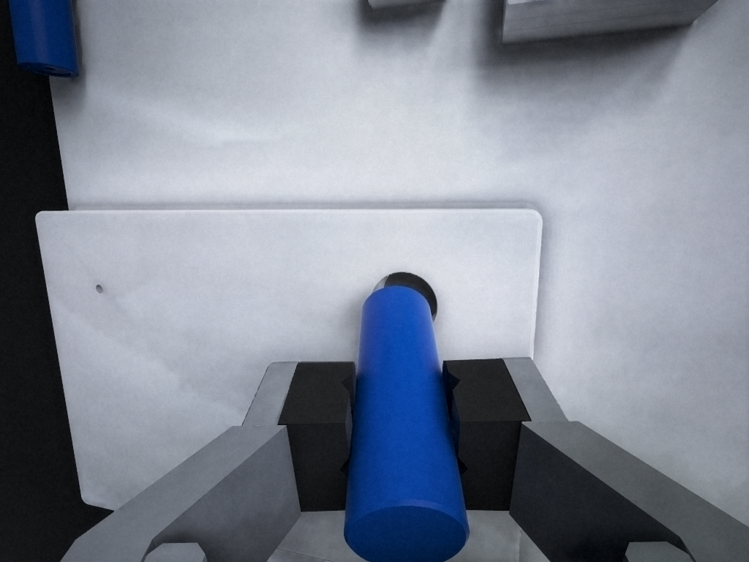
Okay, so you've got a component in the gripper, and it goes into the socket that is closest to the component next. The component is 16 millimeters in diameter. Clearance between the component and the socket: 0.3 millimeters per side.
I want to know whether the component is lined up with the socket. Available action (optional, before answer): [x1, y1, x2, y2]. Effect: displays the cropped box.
[110, 132, 540, 562]
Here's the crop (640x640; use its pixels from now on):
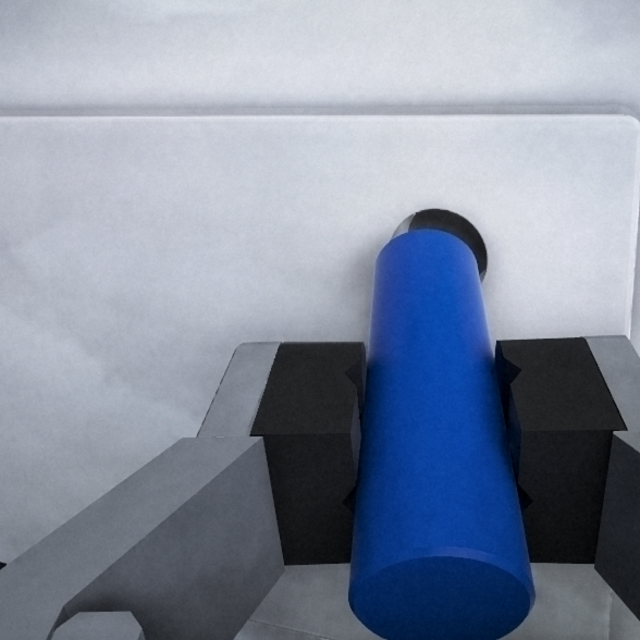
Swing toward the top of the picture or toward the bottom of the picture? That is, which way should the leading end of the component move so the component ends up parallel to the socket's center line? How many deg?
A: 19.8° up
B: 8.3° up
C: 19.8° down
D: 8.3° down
C
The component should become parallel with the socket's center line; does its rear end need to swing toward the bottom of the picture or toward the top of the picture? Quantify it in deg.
19.8° up
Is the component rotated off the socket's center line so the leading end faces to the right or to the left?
left
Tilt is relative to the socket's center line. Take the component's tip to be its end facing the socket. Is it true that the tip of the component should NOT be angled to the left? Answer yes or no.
yes
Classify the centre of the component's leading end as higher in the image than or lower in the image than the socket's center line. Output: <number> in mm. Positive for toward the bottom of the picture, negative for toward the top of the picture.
0
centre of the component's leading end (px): (425, 271)
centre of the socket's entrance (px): (436, 258)
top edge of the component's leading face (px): (426, 227)
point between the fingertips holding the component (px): (430, 377)
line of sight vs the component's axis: 35.6°
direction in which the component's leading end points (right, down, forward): [0.02, -0.51, 0.86]
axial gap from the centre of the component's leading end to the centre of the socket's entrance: 8 mm
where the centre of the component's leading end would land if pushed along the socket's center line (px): (435, 258)
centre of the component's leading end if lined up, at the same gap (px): (426, 271)
